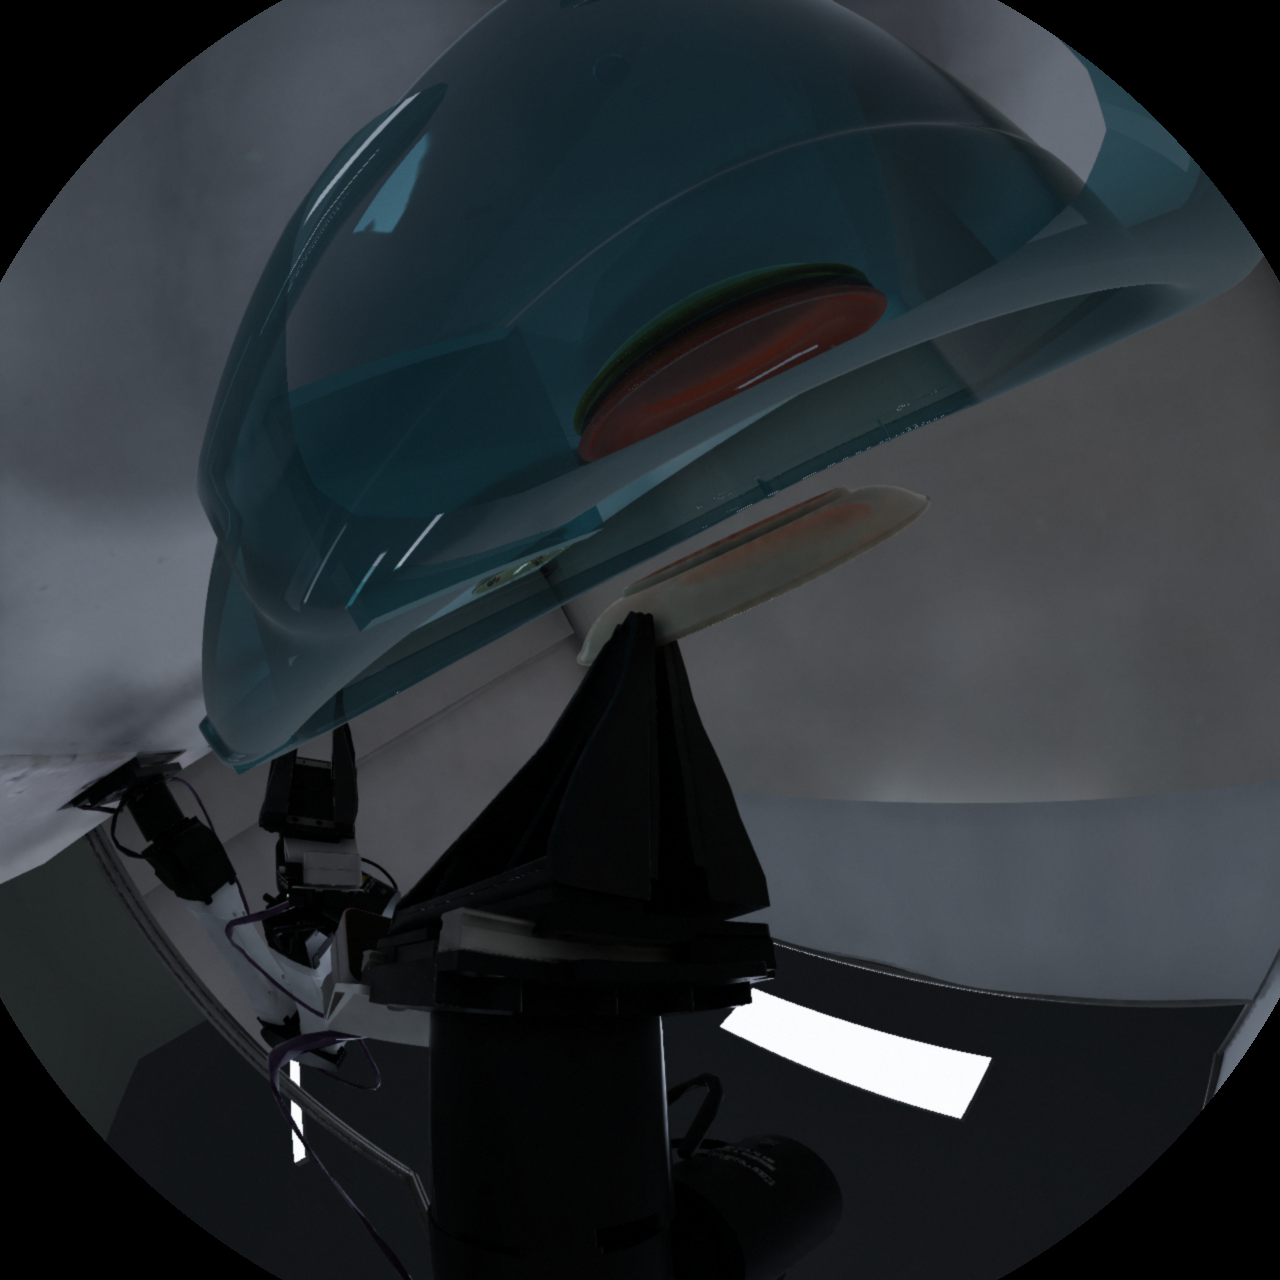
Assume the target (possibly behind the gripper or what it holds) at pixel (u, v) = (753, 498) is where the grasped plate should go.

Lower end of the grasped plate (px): (732, 535)
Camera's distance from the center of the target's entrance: 20.1 cm
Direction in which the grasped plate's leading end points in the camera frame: [-0.44, -0.89, -0.12]
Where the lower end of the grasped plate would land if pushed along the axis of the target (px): (721, 513)
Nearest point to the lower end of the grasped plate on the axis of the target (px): (764, 520)

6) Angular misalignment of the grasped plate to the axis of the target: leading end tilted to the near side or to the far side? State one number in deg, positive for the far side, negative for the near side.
1

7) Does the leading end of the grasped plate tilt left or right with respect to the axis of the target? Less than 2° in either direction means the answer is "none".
none

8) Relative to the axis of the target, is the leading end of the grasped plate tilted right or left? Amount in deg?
Right, 1°
